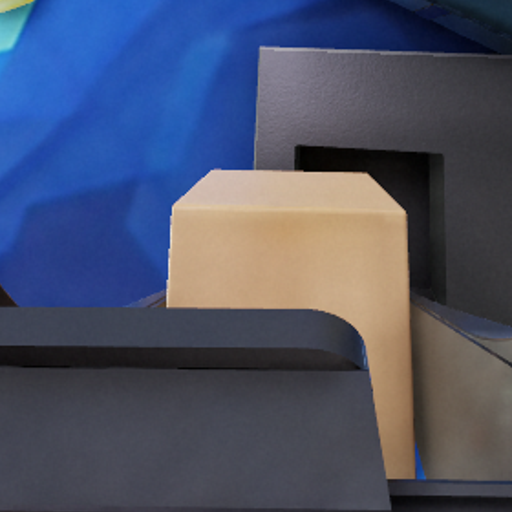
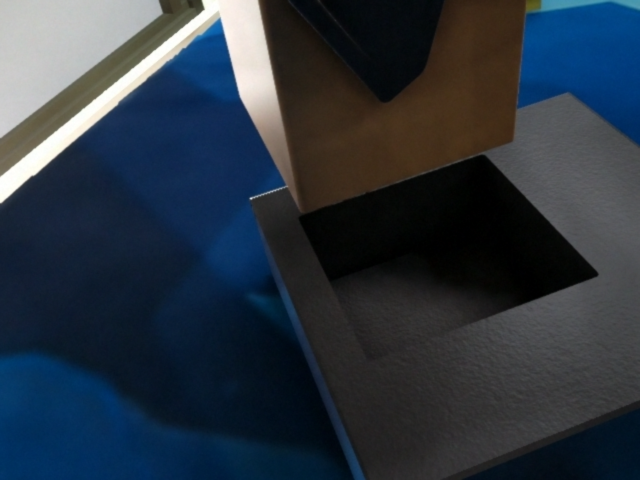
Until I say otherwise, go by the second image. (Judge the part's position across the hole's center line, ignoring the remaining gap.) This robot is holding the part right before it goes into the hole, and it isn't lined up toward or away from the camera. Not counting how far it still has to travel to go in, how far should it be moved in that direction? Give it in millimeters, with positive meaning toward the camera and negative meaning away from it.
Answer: +27 mm

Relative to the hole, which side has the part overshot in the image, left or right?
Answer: Left

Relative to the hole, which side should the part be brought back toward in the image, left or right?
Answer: Right

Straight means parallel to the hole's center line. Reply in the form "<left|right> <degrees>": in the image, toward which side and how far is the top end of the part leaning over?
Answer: right 3

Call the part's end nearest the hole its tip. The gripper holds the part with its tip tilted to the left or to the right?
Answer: The tip is tilted to the left.

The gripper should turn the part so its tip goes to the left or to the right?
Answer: So the tip goes to the right.

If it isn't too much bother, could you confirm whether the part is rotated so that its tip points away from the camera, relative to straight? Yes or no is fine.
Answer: Yes

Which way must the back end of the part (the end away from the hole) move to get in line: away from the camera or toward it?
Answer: Away from the camera

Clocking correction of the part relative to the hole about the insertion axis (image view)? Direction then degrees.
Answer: CW 2 deg

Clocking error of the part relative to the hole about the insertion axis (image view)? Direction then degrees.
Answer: CCW 2 deg
